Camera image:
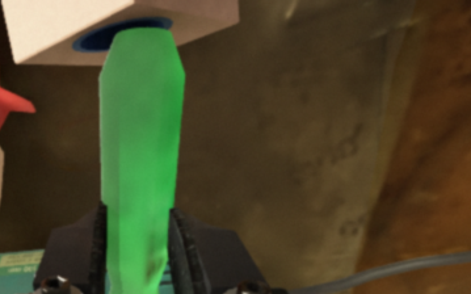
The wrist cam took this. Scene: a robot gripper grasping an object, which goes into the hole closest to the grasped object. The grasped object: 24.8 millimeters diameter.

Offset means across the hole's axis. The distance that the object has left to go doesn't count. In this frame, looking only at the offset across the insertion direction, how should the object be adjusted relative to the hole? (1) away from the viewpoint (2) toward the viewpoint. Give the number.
1
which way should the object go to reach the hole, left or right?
left
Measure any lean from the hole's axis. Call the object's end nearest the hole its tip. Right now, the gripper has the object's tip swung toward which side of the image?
Right
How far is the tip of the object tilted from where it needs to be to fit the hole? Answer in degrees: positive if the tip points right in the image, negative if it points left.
+10°
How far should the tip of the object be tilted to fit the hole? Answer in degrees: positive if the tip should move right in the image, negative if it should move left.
-10°
